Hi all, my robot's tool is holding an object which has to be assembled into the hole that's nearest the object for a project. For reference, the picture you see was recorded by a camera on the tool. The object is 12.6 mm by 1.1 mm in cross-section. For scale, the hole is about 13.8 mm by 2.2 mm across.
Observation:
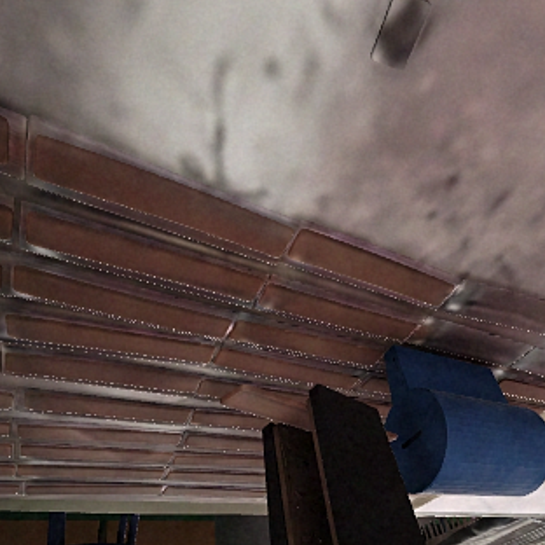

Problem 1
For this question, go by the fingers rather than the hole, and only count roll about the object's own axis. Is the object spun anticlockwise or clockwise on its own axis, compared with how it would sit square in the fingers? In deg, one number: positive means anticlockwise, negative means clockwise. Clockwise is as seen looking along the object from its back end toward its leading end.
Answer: -9

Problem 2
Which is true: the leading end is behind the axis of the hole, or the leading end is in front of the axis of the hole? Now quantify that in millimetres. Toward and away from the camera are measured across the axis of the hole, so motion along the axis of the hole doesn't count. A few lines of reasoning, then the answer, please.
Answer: Leading end at (386, 442), hole at (411, 440)
Gap along the axis ≈ 18.8 mm
Pushed straight in, it lands at (426, 446)
Its miss has a component of 15.9 px toward the viewer
Scale that way ≈ 1.63 px/mm
Offset = 15.9 / 1.63 = 9.8 mm
=> In front, 9.8 mm

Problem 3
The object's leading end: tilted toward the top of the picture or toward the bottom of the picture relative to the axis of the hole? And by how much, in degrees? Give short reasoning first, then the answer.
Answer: Leading end at (386, 442)
50 mm back along its center line: (274, 408)
If it were straight, that would be at (249, 429)
The difference has a component of 22.9 px toward the top of the picture
At about 3.49 px/mm, that's 22.9 / 3.49 = 6.6 mm
Its back end leans asin(6.6 / 50) = 8° that way, so its leading end points toward the bottom of the picture
=> Down, 8°

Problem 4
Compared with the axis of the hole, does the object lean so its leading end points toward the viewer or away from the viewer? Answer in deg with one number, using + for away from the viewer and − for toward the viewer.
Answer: +15
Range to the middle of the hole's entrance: 18.8 cm
